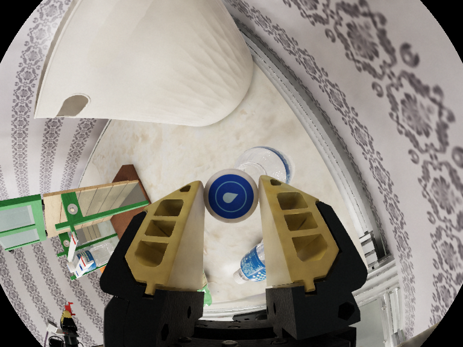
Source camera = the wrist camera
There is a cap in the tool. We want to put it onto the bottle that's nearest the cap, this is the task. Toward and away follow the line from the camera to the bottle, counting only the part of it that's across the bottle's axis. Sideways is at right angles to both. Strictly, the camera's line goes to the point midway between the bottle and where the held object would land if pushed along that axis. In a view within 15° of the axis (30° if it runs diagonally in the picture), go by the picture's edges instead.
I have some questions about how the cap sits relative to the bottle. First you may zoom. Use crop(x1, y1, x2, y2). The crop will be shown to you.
crop(170, 120, 290, 240)
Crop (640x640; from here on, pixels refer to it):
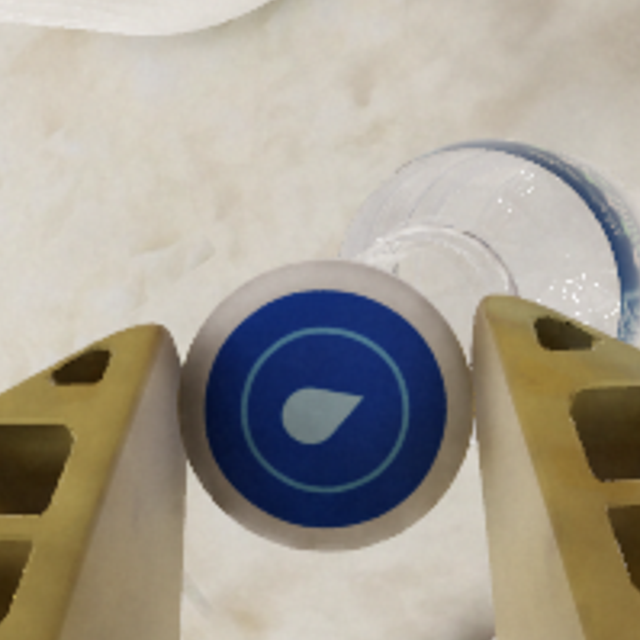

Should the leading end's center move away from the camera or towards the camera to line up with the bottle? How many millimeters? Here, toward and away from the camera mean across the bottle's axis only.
3.0 mm away

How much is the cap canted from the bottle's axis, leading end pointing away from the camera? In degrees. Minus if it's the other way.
21.9

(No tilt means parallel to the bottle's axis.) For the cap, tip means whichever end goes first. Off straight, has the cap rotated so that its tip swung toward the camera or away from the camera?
Away from the camera

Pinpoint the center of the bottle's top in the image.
(400, 328)

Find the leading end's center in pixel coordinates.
(329, 391)

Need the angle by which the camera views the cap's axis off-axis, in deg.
7.5

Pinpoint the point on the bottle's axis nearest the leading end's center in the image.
(294, 370)

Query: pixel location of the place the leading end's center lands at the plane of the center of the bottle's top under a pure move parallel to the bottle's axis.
(427, 344)
